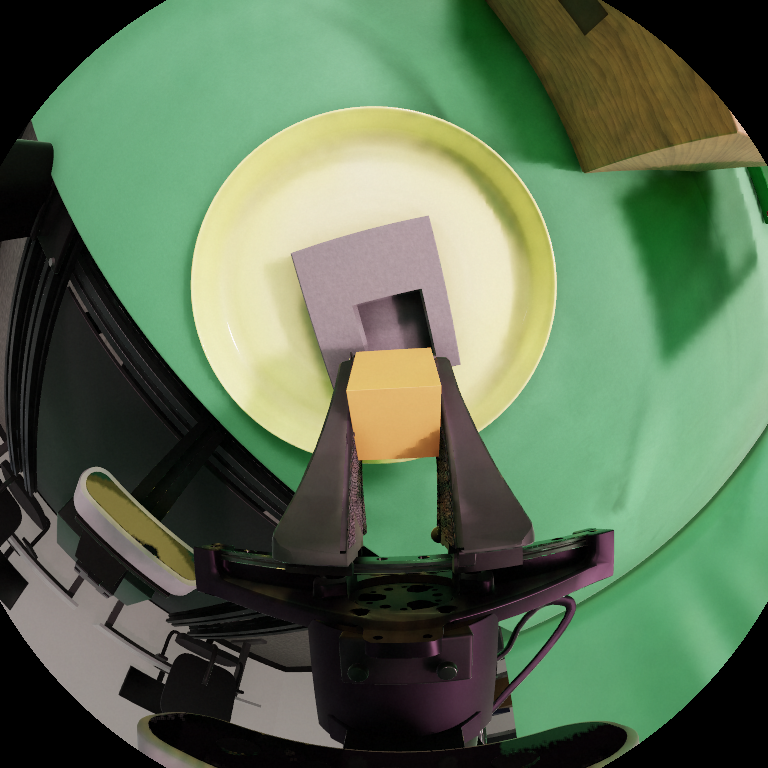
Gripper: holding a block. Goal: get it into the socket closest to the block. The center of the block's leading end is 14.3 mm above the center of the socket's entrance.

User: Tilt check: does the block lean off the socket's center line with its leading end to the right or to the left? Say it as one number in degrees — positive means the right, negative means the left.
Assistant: 1
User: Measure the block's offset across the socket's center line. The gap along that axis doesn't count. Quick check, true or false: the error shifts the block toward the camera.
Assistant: False
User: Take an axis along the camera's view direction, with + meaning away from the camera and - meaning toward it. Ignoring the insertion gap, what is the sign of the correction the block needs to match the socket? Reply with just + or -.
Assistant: -
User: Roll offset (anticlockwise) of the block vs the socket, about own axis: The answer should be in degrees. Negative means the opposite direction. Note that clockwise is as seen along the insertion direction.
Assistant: -10
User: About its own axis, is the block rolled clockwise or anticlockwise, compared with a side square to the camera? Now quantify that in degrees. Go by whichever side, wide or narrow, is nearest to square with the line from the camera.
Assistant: anticlockwise, 3°
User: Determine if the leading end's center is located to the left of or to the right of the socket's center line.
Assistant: left
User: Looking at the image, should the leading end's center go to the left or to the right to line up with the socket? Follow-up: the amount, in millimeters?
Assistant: right, 1 mm
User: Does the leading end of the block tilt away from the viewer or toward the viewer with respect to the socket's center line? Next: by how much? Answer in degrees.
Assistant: toward, 7°
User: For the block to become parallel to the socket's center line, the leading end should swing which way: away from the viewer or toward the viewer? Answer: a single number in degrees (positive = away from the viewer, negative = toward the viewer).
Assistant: 7
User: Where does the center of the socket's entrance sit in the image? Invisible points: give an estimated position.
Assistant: [395, 330]
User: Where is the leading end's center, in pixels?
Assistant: [395, 382]
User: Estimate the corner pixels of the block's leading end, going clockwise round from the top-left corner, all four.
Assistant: [356, 351], [430, 347], [430, 410], [364, 413]
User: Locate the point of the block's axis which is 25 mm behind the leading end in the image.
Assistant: [396, 418]
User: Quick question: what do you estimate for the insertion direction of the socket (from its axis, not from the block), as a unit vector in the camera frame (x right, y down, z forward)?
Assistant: [0.02, -0.38, 0.92]
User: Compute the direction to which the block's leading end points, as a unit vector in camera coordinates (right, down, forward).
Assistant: [0.02, -0.50, 0.87]
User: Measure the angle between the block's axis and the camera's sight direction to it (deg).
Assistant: 30°
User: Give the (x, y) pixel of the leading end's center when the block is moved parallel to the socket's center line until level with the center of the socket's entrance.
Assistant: [395, 370]
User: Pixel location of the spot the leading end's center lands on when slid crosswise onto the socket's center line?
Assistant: [396, 338]
